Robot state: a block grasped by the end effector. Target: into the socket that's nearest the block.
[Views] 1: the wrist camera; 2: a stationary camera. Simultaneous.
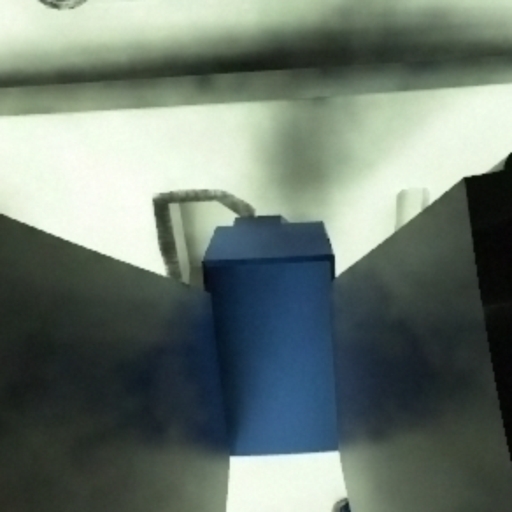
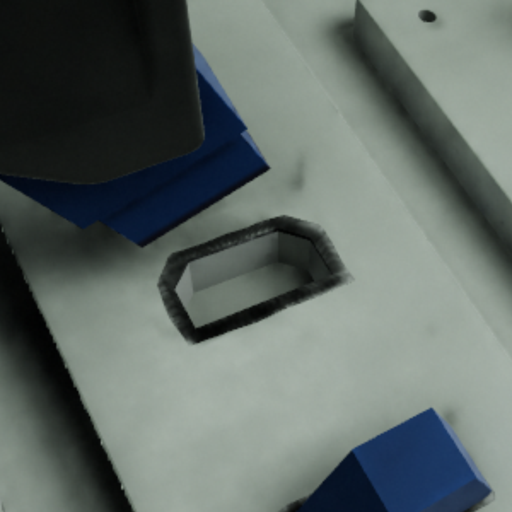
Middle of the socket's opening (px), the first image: [212, 255]
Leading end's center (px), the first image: [275, 284]
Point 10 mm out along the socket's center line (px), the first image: [209, 303]
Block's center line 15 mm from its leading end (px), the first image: [275, 326]
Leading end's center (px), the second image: [191, 180]
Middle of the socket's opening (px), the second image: [250, 271]
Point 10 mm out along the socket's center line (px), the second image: [249, 227]
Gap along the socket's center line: 10.6 mm
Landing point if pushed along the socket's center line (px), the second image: [198, 230]
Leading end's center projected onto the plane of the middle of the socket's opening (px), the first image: [272, 233]
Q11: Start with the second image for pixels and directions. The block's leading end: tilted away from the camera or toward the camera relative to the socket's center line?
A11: Away
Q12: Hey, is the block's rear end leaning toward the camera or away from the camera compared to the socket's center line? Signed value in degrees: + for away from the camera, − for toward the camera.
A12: -10.2
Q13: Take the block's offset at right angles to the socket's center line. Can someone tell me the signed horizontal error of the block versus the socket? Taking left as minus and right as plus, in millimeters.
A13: -6.2 mm
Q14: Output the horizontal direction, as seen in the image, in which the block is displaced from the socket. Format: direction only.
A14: left
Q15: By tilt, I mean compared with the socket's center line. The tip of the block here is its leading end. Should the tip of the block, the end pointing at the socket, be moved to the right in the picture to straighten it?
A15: No
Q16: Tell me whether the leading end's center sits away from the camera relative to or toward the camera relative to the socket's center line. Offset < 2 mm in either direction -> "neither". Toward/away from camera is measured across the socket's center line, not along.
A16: Away
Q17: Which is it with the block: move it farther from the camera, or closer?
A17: Move it closer to the camera, 7.2 mm.
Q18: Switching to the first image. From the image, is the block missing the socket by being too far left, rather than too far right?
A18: No
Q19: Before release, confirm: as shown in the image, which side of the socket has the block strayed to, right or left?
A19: Right
